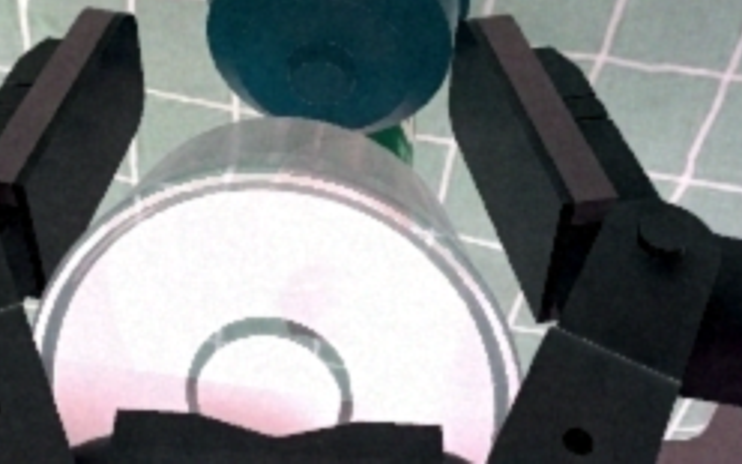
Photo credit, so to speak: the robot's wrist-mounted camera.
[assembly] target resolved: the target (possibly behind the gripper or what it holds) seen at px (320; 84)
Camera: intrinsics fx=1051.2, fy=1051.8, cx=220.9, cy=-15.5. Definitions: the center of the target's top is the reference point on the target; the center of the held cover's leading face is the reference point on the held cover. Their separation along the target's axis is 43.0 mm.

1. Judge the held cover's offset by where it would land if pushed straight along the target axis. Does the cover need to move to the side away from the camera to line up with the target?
Yes

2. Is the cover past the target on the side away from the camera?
No

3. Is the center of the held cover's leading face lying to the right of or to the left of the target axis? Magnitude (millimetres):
0.4 mm left

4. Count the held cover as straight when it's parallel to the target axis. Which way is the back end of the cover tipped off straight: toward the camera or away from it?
The back end is tipped toward the camera.

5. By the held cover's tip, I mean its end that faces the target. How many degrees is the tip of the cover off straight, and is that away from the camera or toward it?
25°, away from the camera
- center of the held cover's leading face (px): (284, 288)
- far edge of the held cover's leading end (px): (259, 448)
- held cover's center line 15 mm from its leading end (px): (275, 348)
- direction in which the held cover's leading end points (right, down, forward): [0.13, -0.19, 0.97]
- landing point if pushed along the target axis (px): (319, 77)
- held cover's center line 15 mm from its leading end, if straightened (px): (267, 389)
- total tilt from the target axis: 25°
